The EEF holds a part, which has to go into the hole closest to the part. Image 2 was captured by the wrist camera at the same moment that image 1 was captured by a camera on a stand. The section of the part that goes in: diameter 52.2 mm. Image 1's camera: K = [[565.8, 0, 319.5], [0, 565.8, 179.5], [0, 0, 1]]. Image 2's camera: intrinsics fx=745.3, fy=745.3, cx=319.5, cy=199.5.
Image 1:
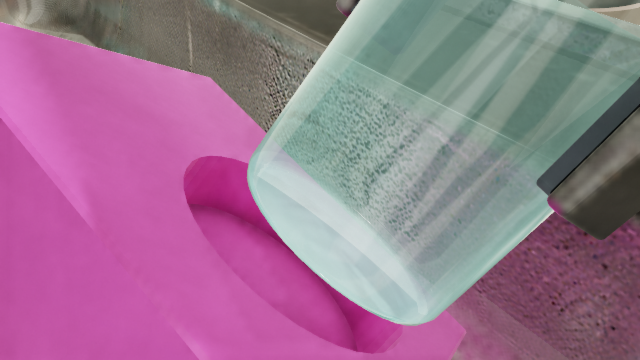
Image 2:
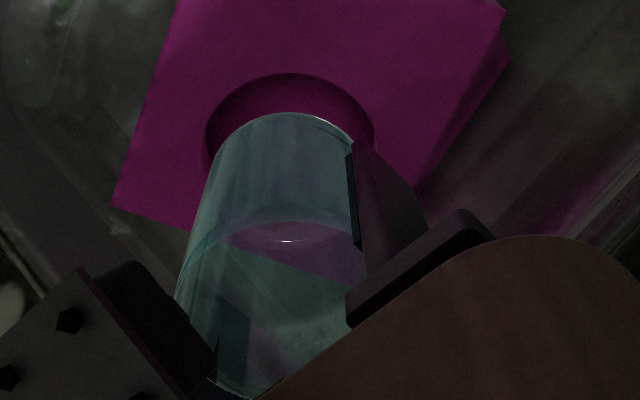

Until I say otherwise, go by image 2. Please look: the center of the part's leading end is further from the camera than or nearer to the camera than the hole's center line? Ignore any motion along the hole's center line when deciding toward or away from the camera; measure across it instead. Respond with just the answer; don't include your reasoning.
further
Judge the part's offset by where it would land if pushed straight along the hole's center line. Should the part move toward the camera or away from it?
toward
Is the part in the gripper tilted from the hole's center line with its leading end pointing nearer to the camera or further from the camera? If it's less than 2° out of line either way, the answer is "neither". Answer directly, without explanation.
neither
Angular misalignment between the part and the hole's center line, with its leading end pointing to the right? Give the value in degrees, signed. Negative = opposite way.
-0.6
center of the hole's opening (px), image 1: (299, 244)
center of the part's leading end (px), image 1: (338, 238)
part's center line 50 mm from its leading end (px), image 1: (502, 52)
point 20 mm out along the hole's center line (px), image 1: (358, 176)
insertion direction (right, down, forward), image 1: [-0.62, 0.74, 0.27]
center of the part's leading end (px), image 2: (289, 181)
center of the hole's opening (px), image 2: (290, 157)
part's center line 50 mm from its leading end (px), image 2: (290, 269)
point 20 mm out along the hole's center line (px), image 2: (289, 186)
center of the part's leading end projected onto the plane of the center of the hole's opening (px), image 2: (289, 172)
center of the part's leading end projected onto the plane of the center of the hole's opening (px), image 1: (319, 260)
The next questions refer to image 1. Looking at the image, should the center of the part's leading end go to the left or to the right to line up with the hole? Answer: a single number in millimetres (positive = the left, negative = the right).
5.5
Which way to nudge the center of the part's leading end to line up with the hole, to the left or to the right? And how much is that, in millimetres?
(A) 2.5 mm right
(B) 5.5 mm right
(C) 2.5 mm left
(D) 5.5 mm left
D
